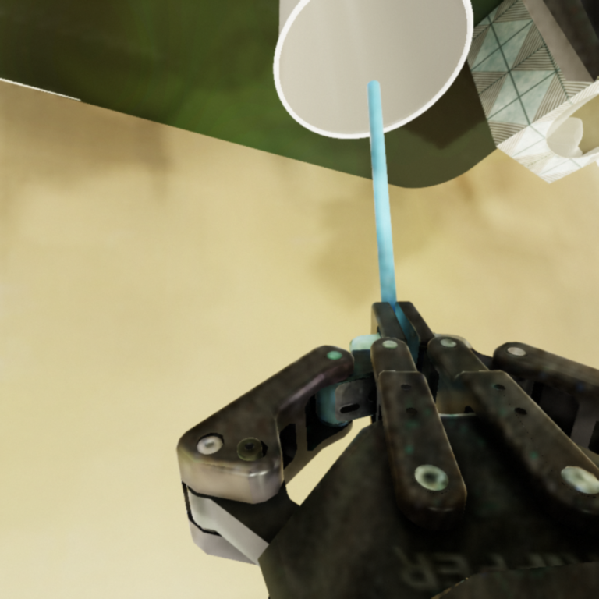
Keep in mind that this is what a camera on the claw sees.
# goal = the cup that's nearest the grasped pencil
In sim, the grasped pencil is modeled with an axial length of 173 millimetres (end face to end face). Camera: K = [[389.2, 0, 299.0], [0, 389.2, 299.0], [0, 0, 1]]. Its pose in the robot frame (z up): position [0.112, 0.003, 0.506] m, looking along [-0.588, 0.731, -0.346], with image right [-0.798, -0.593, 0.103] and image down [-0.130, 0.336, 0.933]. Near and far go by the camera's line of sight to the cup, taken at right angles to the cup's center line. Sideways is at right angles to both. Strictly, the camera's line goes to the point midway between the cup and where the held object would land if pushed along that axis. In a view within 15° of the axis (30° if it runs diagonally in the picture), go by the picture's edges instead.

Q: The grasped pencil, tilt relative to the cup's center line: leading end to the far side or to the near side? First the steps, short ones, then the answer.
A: Leading end at (373, 84)
50 mm back along its center line: (379, 168)
If it were straight, that would be at (390, 163)
The difference has a component of 2.3 px to the far side
At about 1.29 px/mm, that's 2.3 / 1.29 = 1.8 mm
Its back end leans asin(1.8 / 50) = 2° that way, so its leading end points to the near side
Answer: near side
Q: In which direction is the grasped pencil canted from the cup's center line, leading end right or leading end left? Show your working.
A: Leading end at (373, 84)
50 mm back along its center line: (379, 168)
If it were straight, that would be at (390, 163)
The difference has a component of 12.6 px left
At about 2.19 px/mm, that's 12.6 / 2.19 = 5.8 mm
Its back end leans asin(5.8 / 50) = 7° that way, so its leading end points right
Answer: right
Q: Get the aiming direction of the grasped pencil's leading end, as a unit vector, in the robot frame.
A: [-0.03, -0.12, -0.99]
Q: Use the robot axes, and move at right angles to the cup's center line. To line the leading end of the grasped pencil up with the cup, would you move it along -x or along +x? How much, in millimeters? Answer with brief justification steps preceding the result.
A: Move right ≈ 0.6 mm, along [-0.54, -0.84, 0.00]
Move to the far side ≈ -5.5 mm, along [-0.84, 0.54, 0.00]
x: 0.6 × -0.54 + -5.5 × -0.84 = 4.3 mm
Answer: +x, 4.3 mm
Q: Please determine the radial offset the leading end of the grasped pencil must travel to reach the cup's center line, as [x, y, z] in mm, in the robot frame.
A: [4.2, -3.5, 0.0]
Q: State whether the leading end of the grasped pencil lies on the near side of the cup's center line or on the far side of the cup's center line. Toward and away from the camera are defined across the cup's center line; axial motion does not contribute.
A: far side
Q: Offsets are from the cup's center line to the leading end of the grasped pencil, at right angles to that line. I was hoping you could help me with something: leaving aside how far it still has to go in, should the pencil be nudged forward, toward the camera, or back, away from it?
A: forward
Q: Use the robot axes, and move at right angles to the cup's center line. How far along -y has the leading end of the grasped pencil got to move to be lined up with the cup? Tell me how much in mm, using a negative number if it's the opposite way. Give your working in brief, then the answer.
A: Move right ≈ 0.6 mm, along [-0.54, -0.84, 0.00]
Move to the far side ≈ -5.5 mm, along [-0.84, 0.54, 0.00]
y: 0.6 × -0.84 + -5.5 × 0.54 = -3.5 mm
Answer: 3.5
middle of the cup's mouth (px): (370, 68)
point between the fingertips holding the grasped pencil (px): (389, 323)
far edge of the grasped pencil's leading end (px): (374, 89)
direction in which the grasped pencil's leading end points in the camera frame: [-0.01, -0.96, 0.28]
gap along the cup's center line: 4.9 mm
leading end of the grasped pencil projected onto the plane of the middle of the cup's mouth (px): (371, 77)
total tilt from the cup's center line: 7 deg
